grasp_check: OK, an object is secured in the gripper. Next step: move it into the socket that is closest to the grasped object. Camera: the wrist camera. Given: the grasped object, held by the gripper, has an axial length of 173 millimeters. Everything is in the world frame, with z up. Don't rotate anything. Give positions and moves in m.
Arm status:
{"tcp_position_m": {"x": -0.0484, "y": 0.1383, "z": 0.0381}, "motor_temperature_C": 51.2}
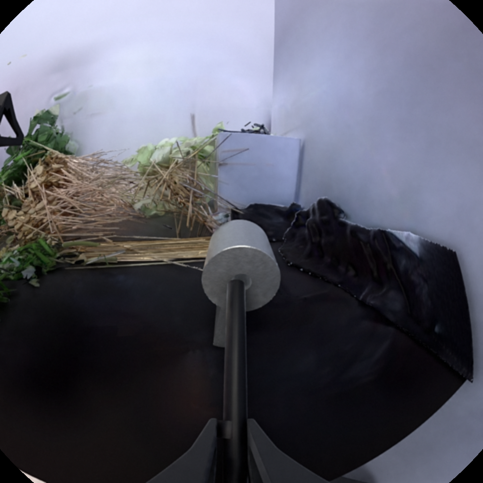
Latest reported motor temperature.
51.2 C
